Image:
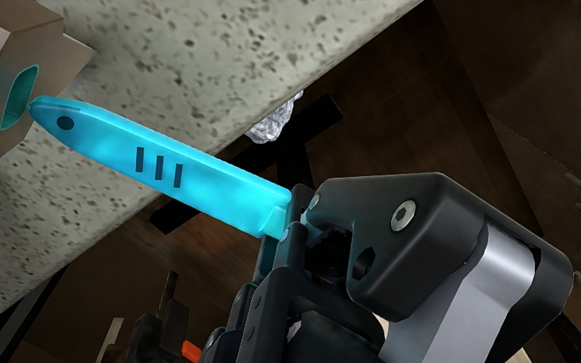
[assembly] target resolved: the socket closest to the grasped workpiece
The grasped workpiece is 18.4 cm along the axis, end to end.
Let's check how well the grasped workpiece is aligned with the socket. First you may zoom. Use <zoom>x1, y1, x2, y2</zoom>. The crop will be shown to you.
<zoom>0, 20, 230, 250</zoom>
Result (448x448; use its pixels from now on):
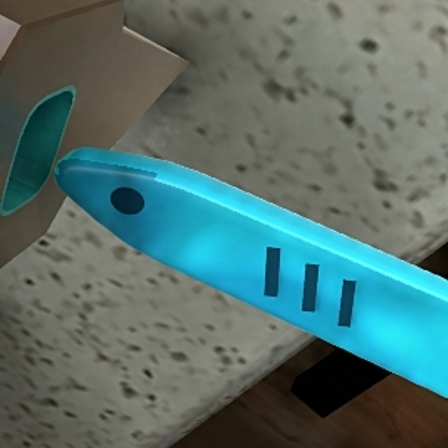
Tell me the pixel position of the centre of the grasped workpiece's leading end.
[60, 162]
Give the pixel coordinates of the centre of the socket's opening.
[37, 151]
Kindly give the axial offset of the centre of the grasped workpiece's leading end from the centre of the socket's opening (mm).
2.8 mm
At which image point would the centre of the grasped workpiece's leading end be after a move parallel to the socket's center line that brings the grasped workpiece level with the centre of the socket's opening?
[42, 153]
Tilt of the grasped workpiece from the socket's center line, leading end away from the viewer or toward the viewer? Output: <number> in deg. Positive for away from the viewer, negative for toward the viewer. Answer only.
-2
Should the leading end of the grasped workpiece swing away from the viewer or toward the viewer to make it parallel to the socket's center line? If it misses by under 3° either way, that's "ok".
ok
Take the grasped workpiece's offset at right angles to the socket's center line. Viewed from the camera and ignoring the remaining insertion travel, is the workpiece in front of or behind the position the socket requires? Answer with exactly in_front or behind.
behind
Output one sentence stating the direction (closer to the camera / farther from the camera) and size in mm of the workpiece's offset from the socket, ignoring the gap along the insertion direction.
The workpiece is 2.0 mm farther from the camera.
